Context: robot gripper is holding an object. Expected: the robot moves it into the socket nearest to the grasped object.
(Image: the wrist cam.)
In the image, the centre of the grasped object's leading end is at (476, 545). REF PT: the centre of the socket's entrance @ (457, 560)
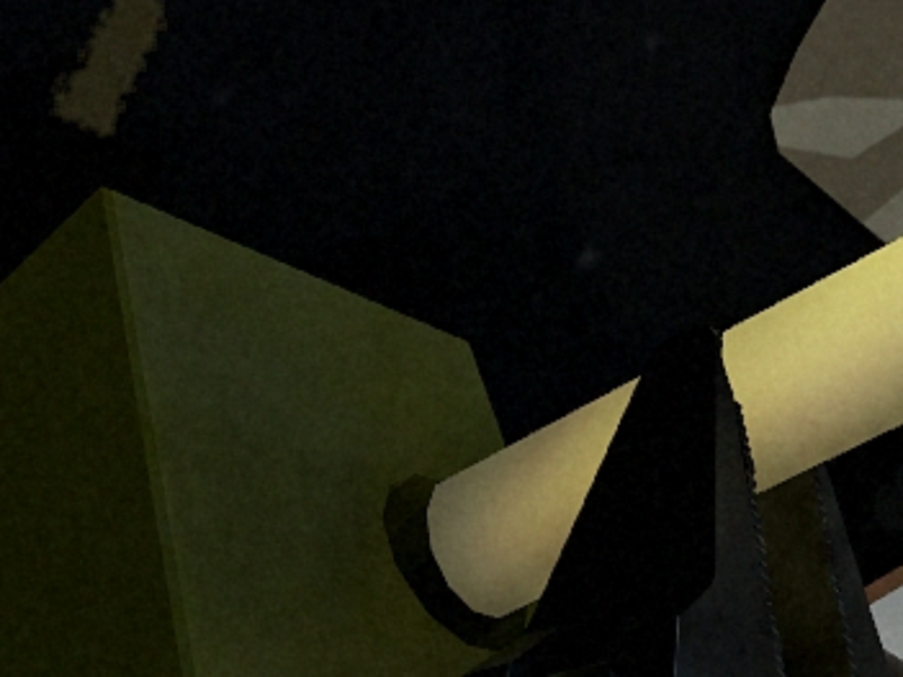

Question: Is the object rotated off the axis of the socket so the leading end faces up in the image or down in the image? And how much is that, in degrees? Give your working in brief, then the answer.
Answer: Leading end at (476, 545)
30 mm back along its center line: (731, 416)
If it were straight, that would be at (707, 358)
The difference has a component of 58.8 px down in the image
At about 11.36 px/mm, that's 58.8 / 11.36 = 5.2 mm
Its tail end leans asin(5.2 / 30) = 10° that way, so its leading end points up in the image
Final answer: up, 10 degrees
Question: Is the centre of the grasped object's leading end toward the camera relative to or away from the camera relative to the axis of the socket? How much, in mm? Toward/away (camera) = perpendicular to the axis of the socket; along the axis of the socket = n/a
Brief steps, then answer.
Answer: Leading end at (476, 545), socket at (457, 560)
Gap along the axis ≈ 2.8 mm
Pushed straight in, it lands at (455, 561)
Its miss has a component of 1.8 px toward the camera
Scale that way ≈ 5.41 px/mm
Offset = 1.8 / 5.41 = 0.3 mm
Final answer: toward, 0.3 mm
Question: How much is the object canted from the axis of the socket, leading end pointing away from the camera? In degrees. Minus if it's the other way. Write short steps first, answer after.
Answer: If it were straight, the object would be seen about 61° from end-on
It's seen about 56° from end-on
Its tail end leans 61 - 56 = 5° toward the camera, so its leading end points away from the camera
Final answer: 5
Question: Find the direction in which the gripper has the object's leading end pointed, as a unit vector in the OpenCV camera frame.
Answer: [-0.79, 0.49, 0.37]
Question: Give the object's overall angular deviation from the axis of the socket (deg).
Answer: 11 degrees
